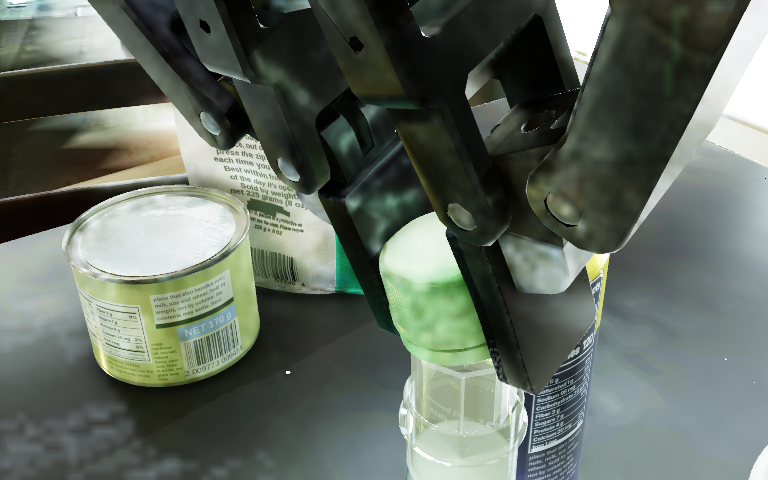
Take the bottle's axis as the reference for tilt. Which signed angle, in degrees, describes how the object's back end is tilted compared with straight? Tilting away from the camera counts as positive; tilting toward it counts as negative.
-2°
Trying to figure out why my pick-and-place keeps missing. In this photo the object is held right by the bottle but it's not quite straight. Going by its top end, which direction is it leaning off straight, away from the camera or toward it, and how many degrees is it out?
Toward the camera, 2°
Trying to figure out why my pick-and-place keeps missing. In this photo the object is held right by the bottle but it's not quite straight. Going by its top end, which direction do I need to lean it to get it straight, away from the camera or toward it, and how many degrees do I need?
Away from the camera, 2°
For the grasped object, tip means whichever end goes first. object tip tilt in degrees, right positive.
12
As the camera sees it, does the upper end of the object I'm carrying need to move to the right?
Yes
